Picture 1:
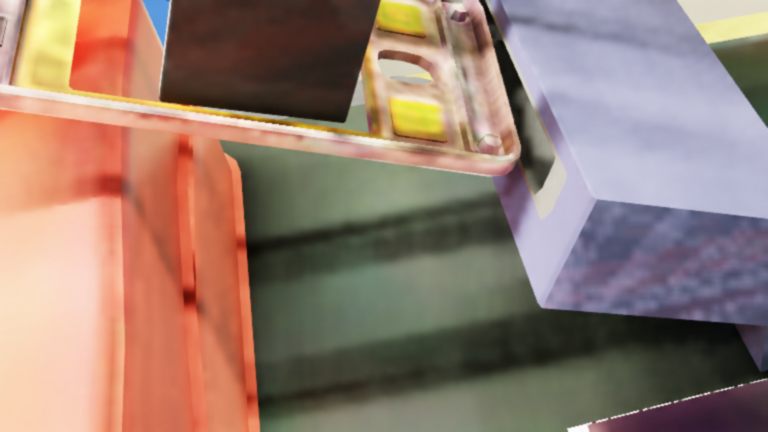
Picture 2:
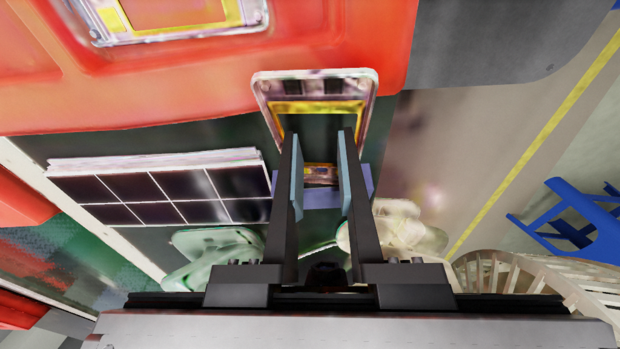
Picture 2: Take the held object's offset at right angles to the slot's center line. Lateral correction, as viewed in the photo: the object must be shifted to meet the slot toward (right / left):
Left
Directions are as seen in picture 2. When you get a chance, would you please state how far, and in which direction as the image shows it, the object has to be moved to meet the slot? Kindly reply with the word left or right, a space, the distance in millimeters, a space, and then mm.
left 2 mm
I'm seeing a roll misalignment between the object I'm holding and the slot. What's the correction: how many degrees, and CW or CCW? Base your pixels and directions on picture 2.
7° CCW
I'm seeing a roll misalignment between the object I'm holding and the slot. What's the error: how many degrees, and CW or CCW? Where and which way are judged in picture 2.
7° CW
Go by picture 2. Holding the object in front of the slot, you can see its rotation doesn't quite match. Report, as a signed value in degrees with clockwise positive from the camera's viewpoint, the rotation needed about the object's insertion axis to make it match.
-7 degrees
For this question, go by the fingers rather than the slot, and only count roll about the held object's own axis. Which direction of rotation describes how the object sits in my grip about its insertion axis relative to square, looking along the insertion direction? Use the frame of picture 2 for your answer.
Clockwise
